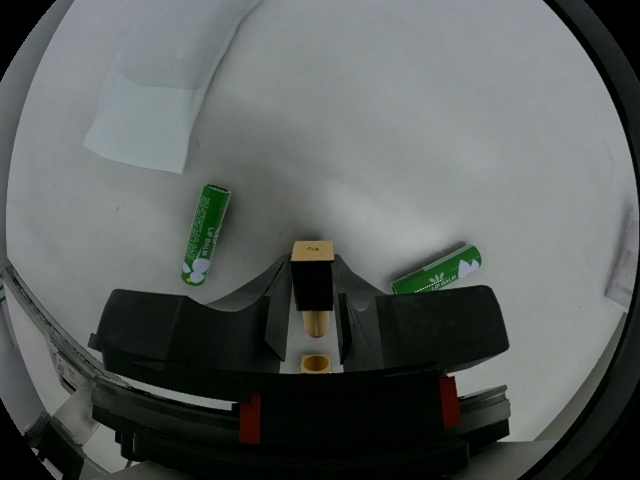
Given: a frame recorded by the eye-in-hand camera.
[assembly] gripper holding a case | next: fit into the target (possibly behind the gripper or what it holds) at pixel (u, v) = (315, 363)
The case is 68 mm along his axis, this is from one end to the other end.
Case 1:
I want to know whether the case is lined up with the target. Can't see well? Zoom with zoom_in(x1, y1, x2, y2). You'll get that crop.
zoom_in(230, 230, 400, 400)
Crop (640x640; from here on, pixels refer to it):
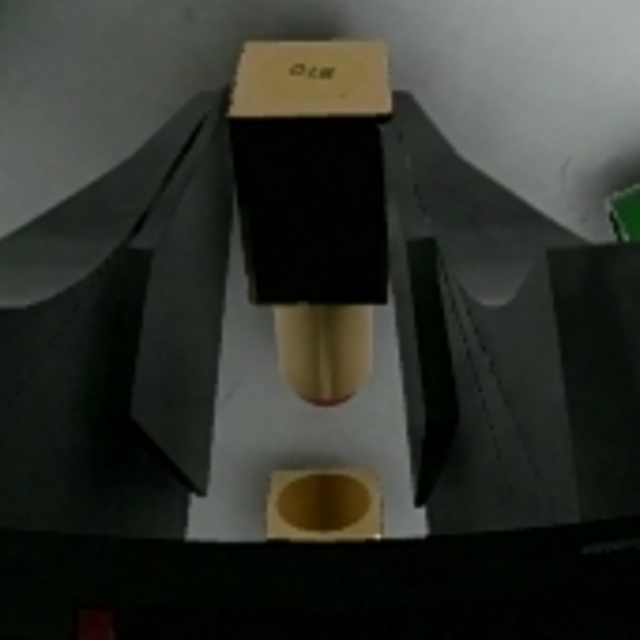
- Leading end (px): (326, 384)
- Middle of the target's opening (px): (323, 501)
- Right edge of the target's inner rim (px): (371, 498)
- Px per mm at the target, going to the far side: 3.1
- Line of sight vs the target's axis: 49°
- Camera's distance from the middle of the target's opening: 19.5 cm
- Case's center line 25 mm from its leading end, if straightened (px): (319, 269)
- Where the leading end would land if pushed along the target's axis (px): (333, 492)
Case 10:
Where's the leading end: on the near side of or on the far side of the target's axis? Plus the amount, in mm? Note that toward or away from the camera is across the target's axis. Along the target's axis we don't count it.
3 mm to the far side
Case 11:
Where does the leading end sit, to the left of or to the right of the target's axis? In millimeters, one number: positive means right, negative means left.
2
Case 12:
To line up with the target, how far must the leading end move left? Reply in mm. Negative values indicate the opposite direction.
2
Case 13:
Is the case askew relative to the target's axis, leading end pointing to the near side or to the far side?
Far side
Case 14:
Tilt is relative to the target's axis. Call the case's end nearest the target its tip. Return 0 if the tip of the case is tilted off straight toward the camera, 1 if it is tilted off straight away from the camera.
1
